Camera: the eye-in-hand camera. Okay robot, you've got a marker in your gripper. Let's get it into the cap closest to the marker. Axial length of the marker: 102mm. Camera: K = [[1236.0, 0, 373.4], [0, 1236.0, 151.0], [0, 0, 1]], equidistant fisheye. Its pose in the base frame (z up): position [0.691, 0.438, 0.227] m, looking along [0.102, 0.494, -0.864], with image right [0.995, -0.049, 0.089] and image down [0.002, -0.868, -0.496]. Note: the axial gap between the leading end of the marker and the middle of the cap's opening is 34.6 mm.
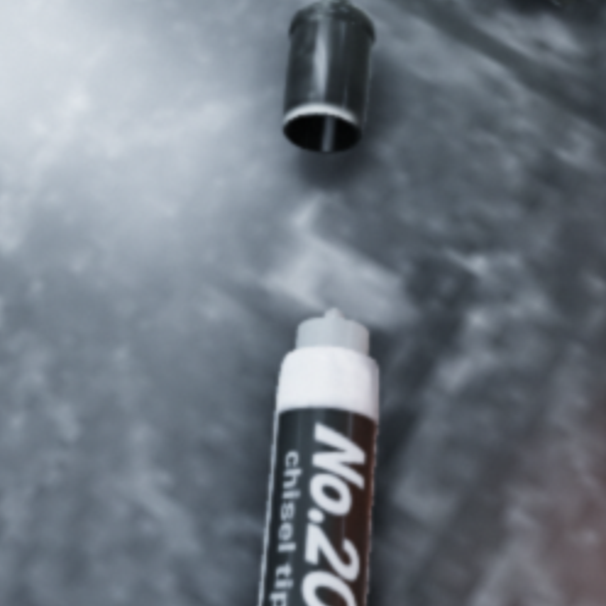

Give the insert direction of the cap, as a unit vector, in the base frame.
[0.11, 0.99, 0.00]
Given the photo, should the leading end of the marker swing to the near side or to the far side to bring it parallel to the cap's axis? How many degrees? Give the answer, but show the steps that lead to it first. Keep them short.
If it were straight, the marker would be seen about 67° from end-on
It's seen about 66° from end-on
Its back end leans 67 - 66 = 1° to the near side, so its leading end points to the far side
Answer: near side, 1°
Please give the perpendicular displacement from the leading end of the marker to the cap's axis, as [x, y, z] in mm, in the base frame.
[-5.3, 0.6, 2.0]
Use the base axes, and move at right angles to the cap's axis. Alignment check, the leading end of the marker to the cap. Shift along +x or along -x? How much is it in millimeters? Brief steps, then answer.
Move right ≈ -5.3 mm, along [0.99, -0.11, 0.02]
Move to the far side ≈ -2.1 mm, along [0.01, 0.00, -1.00]
x: -5.3 × 0.99 + -2.1 × 0.01 = -5.3 mm
Answer: -x, 5.3 mm
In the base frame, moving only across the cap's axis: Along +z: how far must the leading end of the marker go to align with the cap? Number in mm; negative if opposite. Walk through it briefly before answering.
Move right ≈ -5.3 mm, along [0.99, -0.11, 0.02]
Move to the far side ≈ -2.1 mm, along [0.01, 0.00, -1.00]
z: -5.3 × 0.02 + -2.1 × -1.0 = 2.0 mm
Answer: 2.0
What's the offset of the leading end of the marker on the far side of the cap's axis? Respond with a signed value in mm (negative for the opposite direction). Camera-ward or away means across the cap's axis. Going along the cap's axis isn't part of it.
2.1
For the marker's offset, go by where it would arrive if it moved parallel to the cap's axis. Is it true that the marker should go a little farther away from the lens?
No
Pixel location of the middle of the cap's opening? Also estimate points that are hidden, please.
(322, 133)
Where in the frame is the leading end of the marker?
(334, 309)
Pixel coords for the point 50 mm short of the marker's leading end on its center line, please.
(314, 588)
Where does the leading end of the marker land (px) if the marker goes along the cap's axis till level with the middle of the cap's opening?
(349, 141)
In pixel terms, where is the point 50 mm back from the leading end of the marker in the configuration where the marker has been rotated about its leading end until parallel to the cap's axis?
(311, 588)
